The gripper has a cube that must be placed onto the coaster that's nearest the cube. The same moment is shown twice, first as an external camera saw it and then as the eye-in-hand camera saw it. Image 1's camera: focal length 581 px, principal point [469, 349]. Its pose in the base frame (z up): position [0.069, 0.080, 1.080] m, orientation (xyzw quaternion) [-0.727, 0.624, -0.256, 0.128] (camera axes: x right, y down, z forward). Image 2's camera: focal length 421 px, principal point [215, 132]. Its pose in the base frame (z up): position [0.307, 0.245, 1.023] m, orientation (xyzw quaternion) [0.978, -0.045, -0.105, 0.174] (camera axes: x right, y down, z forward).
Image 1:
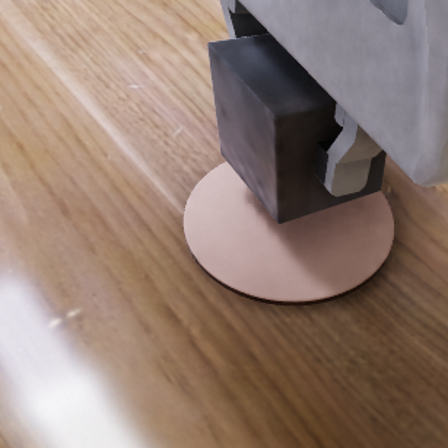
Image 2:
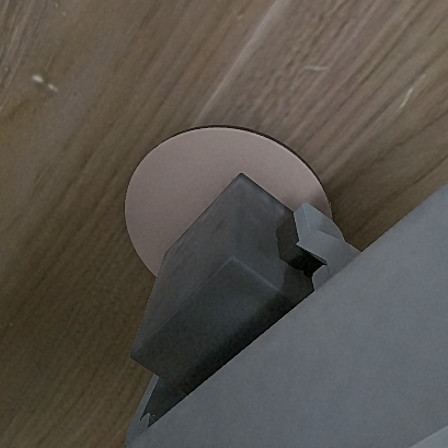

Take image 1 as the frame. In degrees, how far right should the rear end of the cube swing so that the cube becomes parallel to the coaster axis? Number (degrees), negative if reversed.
-2.1
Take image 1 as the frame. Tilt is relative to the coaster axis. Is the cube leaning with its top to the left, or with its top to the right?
Top to the right
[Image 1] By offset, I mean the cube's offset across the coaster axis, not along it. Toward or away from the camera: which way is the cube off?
Away from the camera
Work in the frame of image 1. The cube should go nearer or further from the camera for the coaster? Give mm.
Nearer, 13.7 mm.
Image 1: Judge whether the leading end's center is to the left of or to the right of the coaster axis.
right
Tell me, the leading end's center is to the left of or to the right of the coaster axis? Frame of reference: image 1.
right
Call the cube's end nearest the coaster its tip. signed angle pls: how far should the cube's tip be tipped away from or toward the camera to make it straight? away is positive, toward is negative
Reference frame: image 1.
+4.5°
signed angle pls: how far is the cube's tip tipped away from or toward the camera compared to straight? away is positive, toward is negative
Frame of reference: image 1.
-4.5°
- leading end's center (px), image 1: [302, 173]
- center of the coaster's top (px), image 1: [293, 218]
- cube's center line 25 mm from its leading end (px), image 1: [303, 127]
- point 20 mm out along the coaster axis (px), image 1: [291, 187]
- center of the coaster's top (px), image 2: [224, 227]
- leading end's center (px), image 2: [251, 251]
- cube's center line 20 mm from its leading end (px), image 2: [250, 284]
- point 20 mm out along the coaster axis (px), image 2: [215, 253]
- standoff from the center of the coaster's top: 16.1 mm
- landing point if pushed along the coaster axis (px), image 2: [255, 229]
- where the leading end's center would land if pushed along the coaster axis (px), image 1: [303, 197]
